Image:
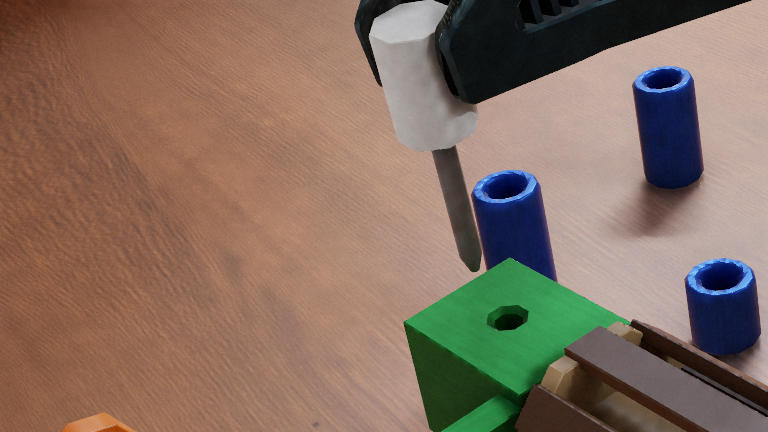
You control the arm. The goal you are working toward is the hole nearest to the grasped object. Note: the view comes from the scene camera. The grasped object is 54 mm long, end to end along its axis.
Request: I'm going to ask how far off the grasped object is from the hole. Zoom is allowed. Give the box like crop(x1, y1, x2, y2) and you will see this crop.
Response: crop(370, 70, 650, 350)
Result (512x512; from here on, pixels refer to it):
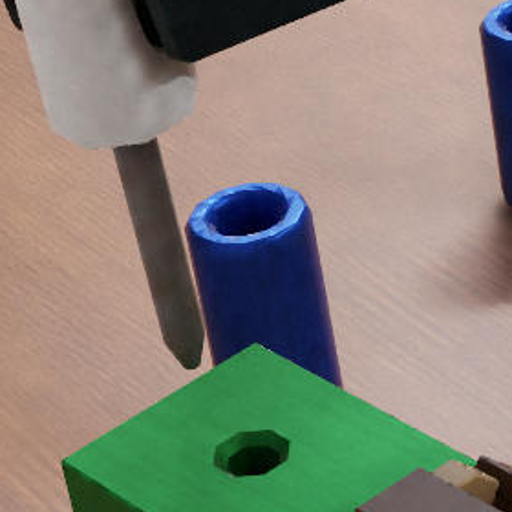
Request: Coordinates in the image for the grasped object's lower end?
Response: x=192, y=366
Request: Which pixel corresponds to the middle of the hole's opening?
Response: x=251, y=453
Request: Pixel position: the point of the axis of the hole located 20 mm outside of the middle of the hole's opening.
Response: x=219, y=296
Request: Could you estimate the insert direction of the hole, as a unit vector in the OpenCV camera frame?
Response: [0.20, 0.83, 0.51]
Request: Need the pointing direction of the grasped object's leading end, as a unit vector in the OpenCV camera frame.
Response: [0.24, 0.80, 0.55]
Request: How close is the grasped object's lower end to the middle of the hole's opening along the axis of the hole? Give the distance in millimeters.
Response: 13 mm
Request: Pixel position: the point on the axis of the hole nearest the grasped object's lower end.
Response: x=230, y=351
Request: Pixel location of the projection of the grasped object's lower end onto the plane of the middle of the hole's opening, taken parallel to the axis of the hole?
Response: x=214, y=468
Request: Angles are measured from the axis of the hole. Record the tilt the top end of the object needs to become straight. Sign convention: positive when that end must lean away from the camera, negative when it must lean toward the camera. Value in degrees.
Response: 2.7°
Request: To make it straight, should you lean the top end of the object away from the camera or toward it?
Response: away
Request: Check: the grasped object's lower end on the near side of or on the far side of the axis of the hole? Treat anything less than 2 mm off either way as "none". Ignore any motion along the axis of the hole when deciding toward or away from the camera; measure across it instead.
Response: none
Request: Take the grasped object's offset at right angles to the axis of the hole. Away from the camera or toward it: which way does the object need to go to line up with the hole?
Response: away
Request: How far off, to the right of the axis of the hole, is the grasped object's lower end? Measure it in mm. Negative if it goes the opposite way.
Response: -4
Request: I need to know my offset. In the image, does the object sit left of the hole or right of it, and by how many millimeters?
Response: Left of it, 4 mm
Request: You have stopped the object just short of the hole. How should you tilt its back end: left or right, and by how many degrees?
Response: Right, 2.0°
